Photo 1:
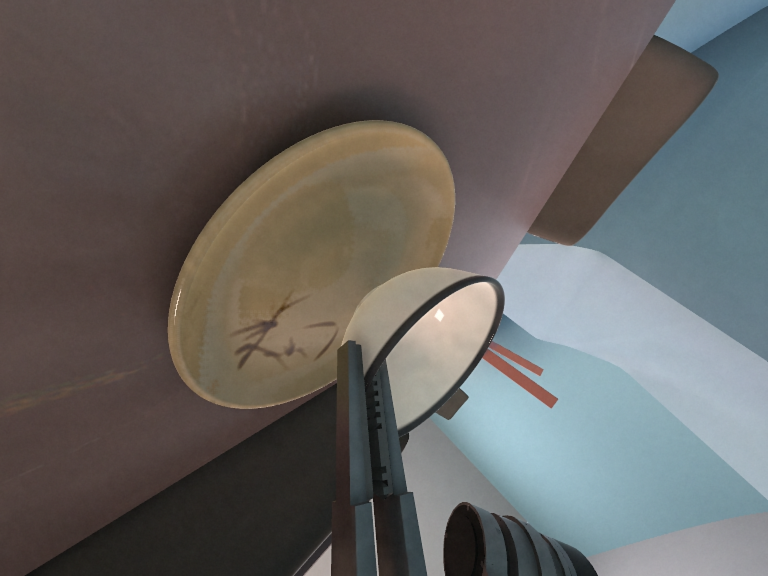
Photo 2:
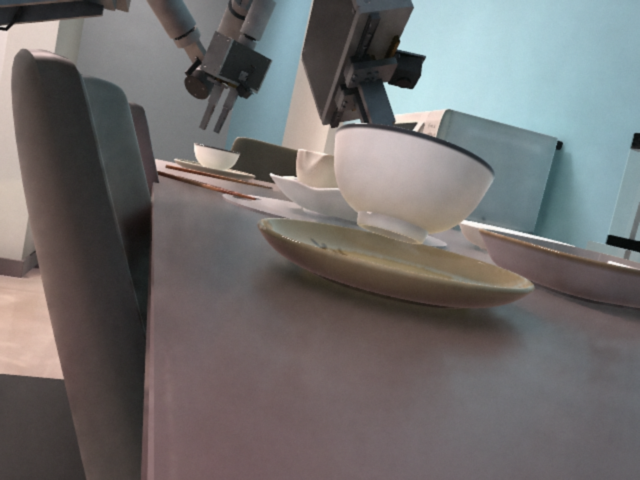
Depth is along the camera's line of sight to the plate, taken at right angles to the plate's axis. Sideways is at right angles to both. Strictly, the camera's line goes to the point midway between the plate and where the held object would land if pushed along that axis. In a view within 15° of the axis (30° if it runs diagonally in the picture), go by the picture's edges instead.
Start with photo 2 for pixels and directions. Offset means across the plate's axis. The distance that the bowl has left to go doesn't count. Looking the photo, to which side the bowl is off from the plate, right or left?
Left
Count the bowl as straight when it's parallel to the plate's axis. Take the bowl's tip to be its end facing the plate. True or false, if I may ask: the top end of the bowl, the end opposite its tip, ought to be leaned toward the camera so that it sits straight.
True
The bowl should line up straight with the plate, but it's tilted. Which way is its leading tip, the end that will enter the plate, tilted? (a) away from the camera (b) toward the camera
b
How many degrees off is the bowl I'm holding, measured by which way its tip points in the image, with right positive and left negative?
-3.8°
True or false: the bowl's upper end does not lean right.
false
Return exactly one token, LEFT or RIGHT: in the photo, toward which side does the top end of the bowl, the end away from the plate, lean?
RIGHT
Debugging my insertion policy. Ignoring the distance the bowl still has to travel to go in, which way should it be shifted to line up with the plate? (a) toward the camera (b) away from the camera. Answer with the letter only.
b
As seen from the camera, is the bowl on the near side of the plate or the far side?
near
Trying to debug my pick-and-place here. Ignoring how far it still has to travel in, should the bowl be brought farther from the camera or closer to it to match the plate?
Farther
